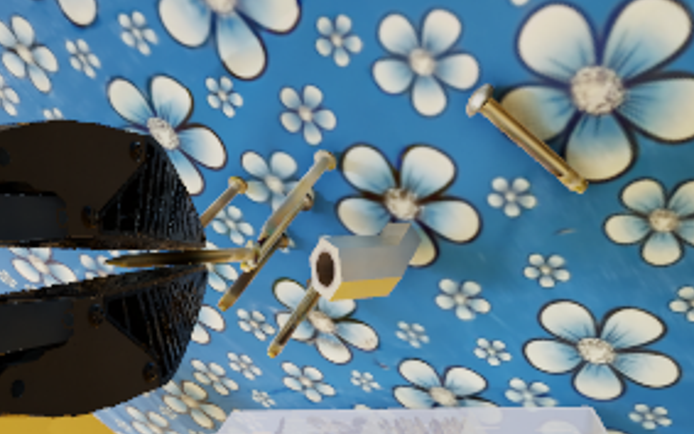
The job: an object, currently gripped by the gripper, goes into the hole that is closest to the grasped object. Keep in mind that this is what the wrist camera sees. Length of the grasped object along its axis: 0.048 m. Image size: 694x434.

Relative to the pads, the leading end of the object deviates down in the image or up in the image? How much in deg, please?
0°
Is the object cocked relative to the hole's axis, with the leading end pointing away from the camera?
no
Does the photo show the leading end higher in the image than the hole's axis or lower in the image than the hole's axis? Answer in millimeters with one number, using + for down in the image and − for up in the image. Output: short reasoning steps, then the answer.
Leading end at (258, 253), hole at (325, 269)
Gap along the axis ≈ 27.0 mm
Pushed straight in, it lands at (326, 249)
Its miss has a component of 19.2 px up in the image
Scale that way ≈ 2.71 px/mm
Offset = 19.2 / 2.71 = 7.1 mm
Answer: -7.1
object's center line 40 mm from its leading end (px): (132, 260)
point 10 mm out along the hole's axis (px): (301, 270)
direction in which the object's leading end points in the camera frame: [0.83, -0.05, 0.56]
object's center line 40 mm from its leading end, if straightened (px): (134, 259)
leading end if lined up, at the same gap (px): (257, 273)
